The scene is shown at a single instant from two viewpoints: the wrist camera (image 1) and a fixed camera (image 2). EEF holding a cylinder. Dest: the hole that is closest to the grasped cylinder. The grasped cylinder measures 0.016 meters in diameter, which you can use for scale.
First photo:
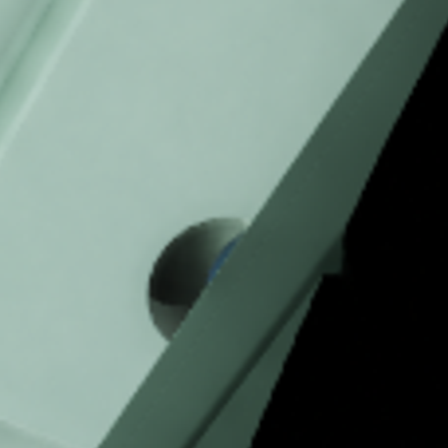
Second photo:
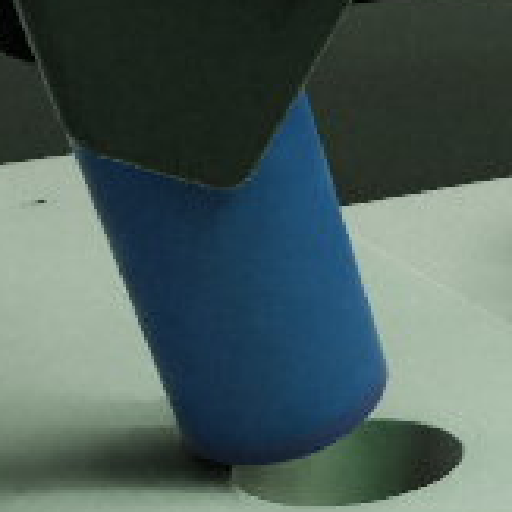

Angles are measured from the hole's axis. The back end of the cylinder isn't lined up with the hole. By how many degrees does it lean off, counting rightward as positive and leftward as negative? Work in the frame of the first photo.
-3°
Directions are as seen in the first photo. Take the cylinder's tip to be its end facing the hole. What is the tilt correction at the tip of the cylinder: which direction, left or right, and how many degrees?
Left, 3°
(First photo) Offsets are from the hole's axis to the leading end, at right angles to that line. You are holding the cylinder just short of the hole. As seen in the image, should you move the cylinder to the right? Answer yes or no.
No
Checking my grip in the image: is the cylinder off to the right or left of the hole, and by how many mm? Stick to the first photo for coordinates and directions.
Right, 5 mm
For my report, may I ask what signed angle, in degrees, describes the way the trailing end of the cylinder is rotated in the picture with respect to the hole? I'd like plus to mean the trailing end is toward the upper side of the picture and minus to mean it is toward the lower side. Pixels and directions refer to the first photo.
+20°
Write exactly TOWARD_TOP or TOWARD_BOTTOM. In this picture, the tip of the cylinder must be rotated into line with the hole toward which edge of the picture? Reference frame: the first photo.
TOWARD_TOP
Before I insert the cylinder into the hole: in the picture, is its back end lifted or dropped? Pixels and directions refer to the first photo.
Lifted
